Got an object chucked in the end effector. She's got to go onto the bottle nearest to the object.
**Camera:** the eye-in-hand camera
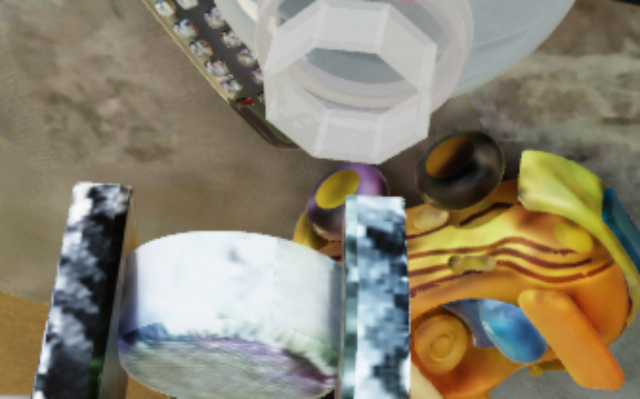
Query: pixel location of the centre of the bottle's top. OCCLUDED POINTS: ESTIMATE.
(345, 103)
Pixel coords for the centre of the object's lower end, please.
(236, 282)
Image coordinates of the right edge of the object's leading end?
(353, 294)
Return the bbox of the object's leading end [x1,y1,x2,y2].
[120, 229, 354, 327]
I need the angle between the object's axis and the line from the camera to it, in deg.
66
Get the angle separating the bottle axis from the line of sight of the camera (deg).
45
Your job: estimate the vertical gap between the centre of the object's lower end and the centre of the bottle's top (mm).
23.6
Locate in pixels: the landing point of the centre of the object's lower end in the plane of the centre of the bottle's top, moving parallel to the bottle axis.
(276, 137)
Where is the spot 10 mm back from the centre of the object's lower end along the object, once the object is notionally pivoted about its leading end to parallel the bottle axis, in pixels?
(217, 353)
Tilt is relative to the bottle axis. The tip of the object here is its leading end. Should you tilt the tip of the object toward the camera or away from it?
away
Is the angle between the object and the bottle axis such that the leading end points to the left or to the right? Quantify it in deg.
9 deg left
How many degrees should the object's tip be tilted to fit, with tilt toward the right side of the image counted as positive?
9°
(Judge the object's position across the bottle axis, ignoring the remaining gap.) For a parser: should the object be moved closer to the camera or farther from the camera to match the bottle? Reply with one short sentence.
It should be moved closer to the camera.
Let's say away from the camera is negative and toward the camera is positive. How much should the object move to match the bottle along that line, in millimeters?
+8.9 mm
